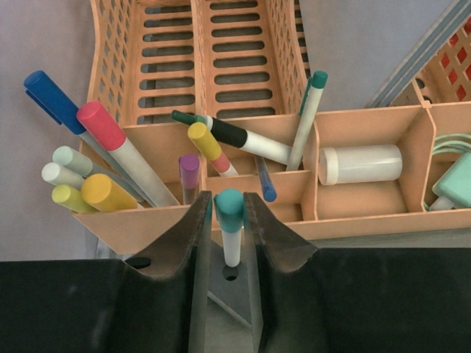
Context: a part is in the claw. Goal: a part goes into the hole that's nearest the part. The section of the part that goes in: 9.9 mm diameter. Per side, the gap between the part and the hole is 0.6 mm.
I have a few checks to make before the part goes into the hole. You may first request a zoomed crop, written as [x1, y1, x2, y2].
[180, 220, 280, 320]
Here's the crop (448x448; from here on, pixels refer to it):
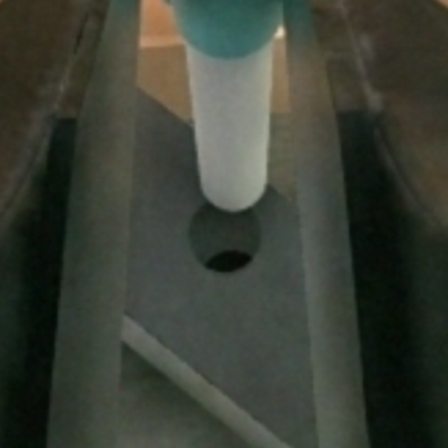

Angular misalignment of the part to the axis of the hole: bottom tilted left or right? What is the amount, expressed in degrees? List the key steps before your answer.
Bottom at (233, 179)
50 mm back along its center line: (230, 87)
If it were straight, that would be at (223, 77)
The difference has a component of 7.4 px right
At about 8.03 px/mm, that's 7.4 / 8.03 = 0.9 mm
Its rear end leans asin(0.9 / 50) = 1° that way, so its bottom points left
Final answer: Left, 1°

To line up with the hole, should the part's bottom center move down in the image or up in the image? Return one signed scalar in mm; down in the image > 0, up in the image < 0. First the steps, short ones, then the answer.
Bottom at (233, 179), hole at (224, 234)
Gap along the axis ≈ 2.3 mm
Pushed straight in, it lands at (233, 183)
Its miss has a component of 51.4 px up in the image
Scale that way ≈ 6.56 px/mm
Offset = 51.4 / 6.56 = 7.8 mm
Final answer: 7.8

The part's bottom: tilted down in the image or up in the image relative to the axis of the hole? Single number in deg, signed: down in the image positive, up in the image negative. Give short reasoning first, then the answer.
Bottom at (233, 179)
50 mm back along its center line: (230, 87)
If it were straight, that would be at (223, 77)
The difference has a component of 10.4 px down in the image
At about 7.77 px/mm, that's 10.4 / 7.77 = 1.3 mm
Its rear end leans asin(1.3 / 50) = 1° that way, so its bottom points up in the image
Final answer: -1

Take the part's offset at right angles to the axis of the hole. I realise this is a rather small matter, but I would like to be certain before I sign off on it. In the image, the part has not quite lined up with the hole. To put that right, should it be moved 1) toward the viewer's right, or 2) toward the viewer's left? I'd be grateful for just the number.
2
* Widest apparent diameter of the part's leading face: 66 px
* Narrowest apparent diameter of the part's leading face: 65 px
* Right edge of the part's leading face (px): (266, 179)
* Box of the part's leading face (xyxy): [200, 146, 266, 212]
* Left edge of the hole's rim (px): (187, 234)
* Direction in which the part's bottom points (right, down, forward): [0.00, 0.44, 0.90]
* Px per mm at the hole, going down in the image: 6.7
